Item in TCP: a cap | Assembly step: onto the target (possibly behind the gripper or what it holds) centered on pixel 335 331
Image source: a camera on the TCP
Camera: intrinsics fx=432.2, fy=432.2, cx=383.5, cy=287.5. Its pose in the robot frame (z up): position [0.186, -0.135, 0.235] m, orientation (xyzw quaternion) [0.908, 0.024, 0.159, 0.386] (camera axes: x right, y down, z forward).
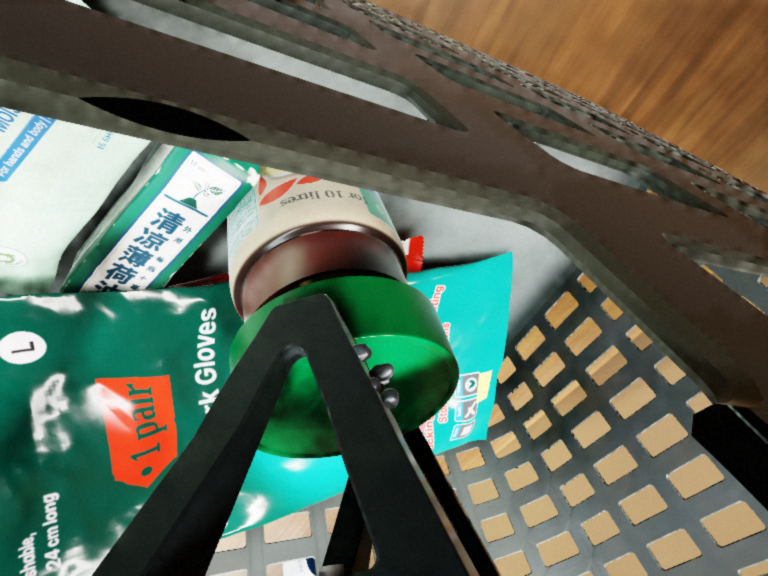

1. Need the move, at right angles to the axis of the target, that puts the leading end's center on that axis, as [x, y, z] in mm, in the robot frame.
[0.9, -3.4, 0.0]
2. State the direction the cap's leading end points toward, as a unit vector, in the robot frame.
[0.02, 0.00, -1.00]
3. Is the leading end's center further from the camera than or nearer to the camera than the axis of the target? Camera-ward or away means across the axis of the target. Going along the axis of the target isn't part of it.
nearer
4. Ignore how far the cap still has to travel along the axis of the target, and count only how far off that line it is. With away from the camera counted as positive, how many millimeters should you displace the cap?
3 mm
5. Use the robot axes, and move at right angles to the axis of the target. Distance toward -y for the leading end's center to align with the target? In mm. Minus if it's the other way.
3
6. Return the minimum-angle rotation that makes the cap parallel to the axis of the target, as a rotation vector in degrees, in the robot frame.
[0, 1, 0]
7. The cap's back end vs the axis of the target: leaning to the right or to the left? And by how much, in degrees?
1° left
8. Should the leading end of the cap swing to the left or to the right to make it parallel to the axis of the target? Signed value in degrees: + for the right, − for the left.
-1
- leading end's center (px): (339, 350)
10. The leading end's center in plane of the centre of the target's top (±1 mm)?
no
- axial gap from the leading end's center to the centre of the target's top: 11 mm
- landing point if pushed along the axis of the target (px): (333, 325)
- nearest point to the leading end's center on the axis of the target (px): (341, 356)
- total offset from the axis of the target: 3 mm
